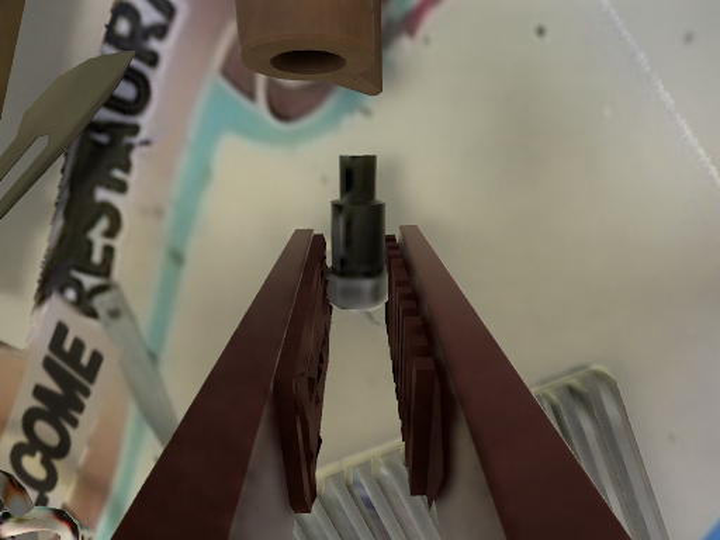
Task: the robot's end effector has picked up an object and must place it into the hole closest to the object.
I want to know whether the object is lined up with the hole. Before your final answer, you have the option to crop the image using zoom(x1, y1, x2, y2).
zoom(180, 0, 540, 360)
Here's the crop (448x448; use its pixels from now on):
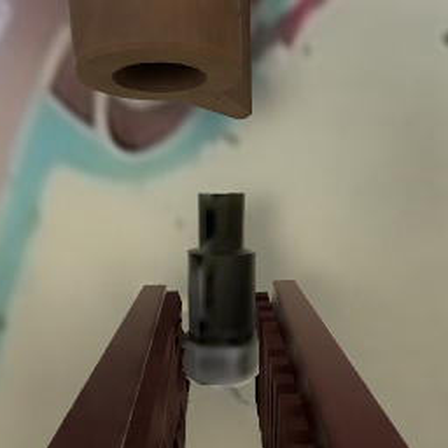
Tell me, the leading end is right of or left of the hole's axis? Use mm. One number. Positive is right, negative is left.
7.7
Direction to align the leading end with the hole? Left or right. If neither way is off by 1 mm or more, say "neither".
Left
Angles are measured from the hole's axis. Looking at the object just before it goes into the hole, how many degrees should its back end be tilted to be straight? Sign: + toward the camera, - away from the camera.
+6°
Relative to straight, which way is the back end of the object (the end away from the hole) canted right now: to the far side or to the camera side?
Far side
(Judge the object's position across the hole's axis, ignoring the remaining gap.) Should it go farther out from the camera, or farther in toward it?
Farther in toward the camera, 1.4 mm.
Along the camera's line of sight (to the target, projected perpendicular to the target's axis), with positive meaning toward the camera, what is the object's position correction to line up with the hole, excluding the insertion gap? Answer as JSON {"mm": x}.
{"mm": 1.4}
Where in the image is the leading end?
(221, 192)
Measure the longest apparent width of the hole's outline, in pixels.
96 px
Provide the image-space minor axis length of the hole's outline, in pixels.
31 px
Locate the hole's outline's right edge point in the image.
(207, 78)
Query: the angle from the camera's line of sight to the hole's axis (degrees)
74°
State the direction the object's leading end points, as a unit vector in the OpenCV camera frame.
[0.00, -0.95, -0.32]
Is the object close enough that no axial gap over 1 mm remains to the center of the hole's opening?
No
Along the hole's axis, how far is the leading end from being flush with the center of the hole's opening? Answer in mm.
14.4 mm
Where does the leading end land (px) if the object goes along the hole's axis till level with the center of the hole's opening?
(218, 81)
